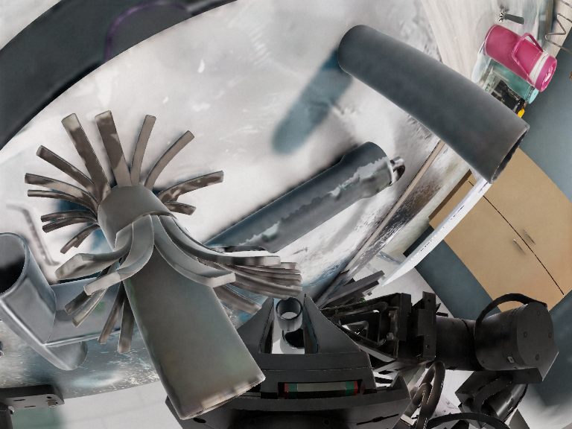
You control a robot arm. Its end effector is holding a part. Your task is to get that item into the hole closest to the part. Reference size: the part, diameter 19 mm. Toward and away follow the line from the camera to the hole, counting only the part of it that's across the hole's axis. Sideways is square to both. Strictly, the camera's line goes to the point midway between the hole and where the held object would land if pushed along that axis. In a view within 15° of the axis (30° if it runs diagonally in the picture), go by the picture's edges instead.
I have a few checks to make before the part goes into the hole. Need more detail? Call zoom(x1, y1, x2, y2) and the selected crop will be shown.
zoom(240, 280, 340, 380)
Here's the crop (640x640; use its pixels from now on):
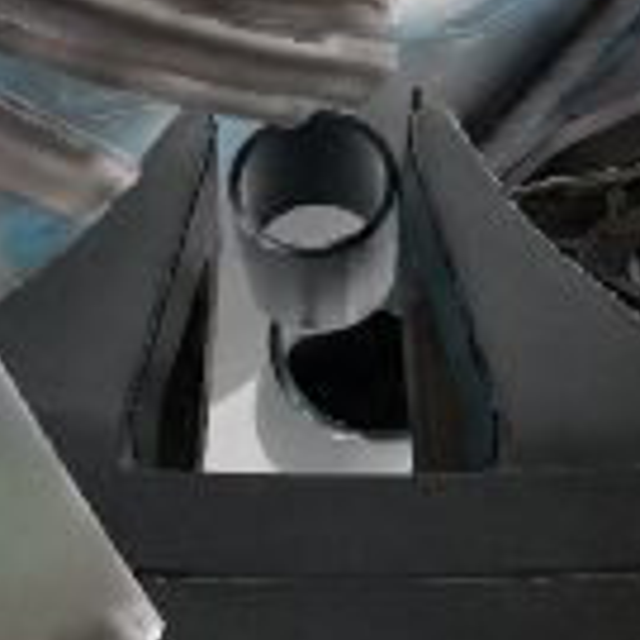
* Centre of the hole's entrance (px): [381, 336]
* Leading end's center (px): [318, 265]
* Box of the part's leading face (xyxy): [241, 197, 394, 335]
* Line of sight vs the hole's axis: 14°
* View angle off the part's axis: 24°
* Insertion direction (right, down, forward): [-0.06, 0.61, 0.79]
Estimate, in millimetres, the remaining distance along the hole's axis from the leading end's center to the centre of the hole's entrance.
Unclear from nearly end-on: about 0 to 17 mm. A look from the side would settle it.
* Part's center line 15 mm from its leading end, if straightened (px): [327, 231]
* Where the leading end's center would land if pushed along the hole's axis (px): [317, 268]
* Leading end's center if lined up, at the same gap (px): [383, 333]
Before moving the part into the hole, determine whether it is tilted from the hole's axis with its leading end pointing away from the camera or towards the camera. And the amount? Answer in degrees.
Towards, 6°
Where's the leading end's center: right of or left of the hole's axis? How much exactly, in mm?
Left, 10.4 mm
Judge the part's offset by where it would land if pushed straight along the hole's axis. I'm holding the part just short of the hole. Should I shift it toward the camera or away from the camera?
I should shift it toward the camera.
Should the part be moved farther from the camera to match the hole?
No
